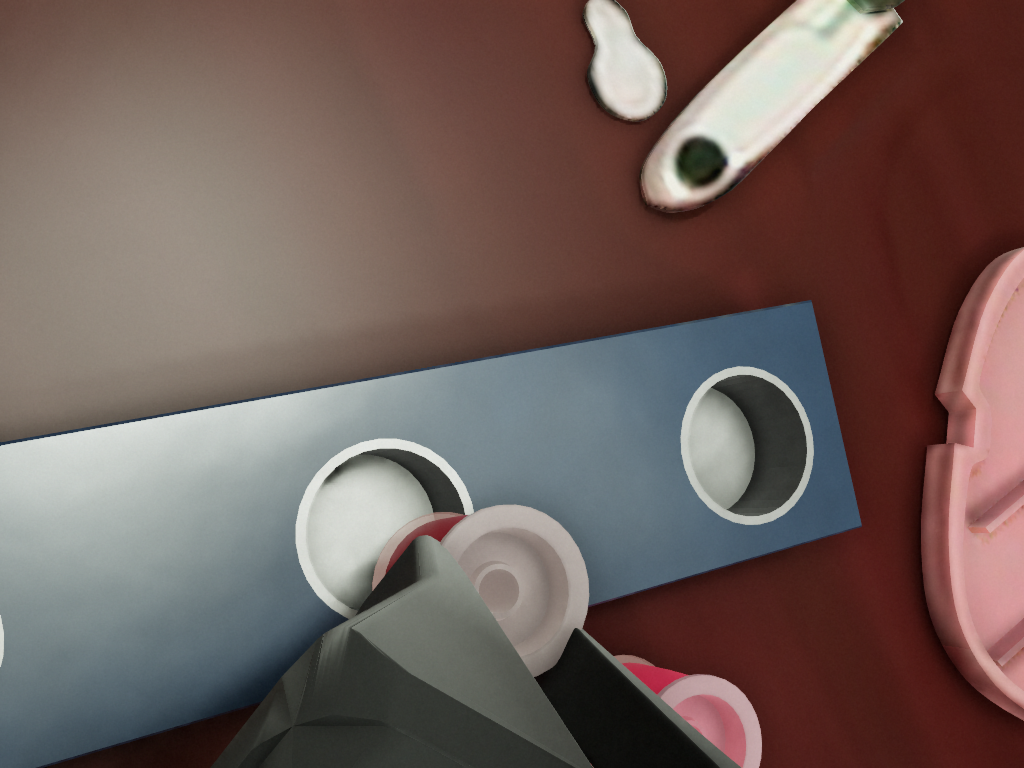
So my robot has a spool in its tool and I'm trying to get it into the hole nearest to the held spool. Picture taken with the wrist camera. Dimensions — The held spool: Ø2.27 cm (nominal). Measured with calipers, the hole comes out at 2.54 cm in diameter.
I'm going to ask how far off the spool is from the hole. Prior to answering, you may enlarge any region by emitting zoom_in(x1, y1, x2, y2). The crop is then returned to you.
zoom_in(280, 300, 710, 730)
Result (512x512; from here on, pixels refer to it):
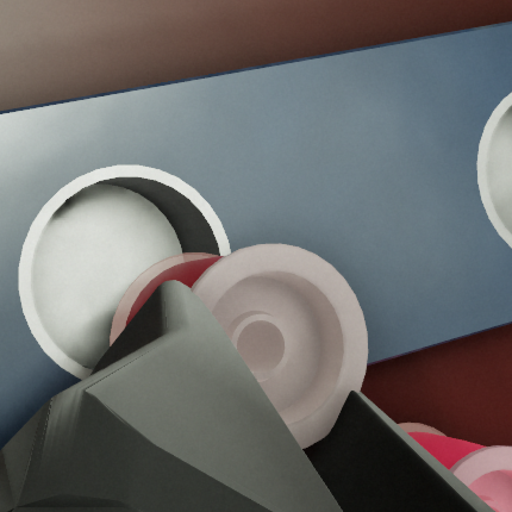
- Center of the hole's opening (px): [129, 275]
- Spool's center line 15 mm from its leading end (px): [234, 344]
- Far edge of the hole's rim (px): [222, 286]
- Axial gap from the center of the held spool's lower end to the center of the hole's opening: 1 mm
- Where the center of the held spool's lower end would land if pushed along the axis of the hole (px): [190, 340]
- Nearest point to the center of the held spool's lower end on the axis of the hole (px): [132, 275]
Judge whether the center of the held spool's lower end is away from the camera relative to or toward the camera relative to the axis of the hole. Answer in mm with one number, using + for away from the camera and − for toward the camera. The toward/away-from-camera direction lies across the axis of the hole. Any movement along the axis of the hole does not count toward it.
9
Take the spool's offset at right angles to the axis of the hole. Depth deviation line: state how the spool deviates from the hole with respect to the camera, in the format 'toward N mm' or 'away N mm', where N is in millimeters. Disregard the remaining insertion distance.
away 9 mm
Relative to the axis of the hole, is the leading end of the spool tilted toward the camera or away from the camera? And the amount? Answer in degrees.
0°
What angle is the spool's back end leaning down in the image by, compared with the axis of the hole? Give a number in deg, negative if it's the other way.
-2
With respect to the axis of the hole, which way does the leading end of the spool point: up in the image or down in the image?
Down
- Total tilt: 2°
